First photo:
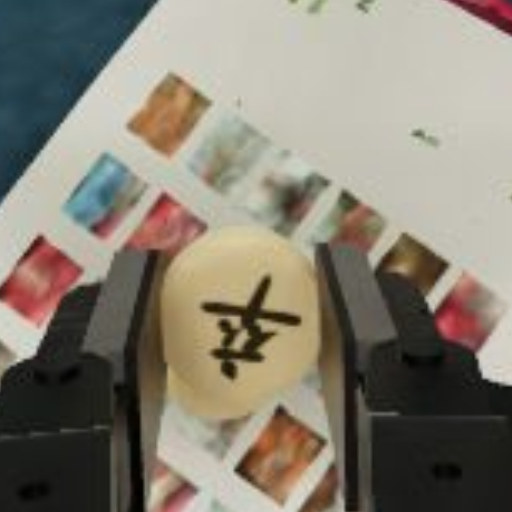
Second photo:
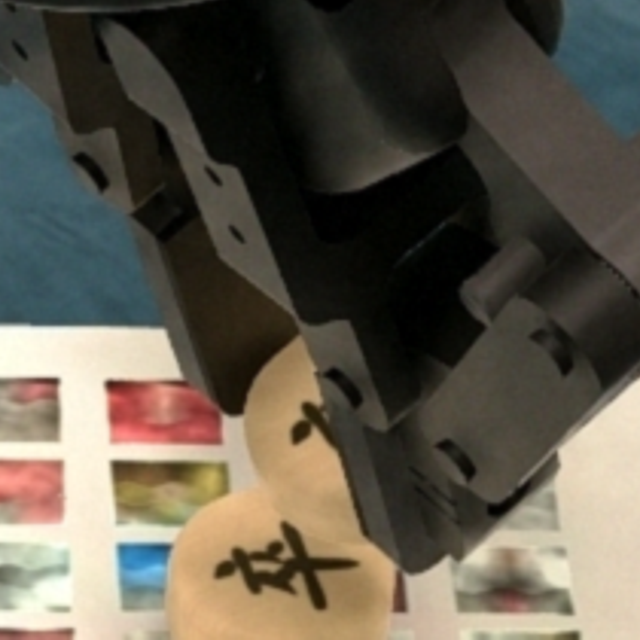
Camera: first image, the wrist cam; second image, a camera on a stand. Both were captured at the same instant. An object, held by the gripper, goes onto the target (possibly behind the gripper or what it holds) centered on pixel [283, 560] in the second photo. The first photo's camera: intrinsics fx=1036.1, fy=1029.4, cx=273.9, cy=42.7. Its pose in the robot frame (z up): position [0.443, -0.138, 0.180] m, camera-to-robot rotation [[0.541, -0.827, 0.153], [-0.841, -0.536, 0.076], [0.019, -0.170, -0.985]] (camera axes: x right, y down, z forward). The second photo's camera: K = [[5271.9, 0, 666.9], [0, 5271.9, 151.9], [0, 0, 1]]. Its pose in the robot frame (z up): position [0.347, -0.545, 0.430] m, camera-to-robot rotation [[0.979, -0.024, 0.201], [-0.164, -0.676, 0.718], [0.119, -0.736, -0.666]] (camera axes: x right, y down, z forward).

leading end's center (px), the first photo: [240, 301]
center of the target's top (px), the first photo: [221, 343]
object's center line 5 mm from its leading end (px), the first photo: [240, 313]
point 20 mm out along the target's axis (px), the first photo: [217, 359]
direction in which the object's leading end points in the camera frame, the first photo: [-0.04, -0.13, 0.99]
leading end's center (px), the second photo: [369, 452]
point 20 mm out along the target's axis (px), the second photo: [296, 435]
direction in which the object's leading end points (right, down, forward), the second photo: [0.09, 0.57, 0.81]
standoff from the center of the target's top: 15 mm
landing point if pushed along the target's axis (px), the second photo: [358, 547]
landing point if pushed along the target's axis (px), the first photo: [241, 294]
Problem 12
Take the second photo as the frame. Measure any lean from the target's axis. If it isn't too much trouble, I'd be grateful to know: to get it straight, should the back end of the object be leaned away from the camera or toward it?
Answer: Away
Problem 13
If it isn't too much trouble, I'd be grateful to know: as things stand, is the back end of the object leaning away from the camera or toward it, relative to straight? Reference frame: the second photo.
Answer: Toward
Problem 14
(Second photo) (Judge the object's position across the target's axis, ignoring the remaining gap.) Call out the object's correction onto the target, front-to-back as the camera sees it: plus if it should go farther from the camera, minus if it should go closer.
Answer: -3 mm
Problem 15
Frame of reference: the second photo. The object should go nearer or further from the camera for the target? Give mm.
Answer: Nearer, 3 mm.
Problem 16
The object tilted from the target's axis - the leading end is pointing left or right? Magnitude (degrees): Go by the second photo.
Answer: right, 12°
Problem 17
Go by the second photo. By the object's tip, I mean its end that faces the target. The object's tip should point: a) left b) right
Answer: a
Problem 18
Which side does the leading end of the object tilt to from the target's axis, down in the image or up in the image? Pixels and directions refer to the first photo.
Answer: up
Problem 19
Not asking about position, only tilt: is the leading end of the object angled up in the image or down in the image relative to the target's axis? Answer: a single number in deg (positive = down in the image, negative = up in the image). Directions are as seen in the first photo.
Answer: -17
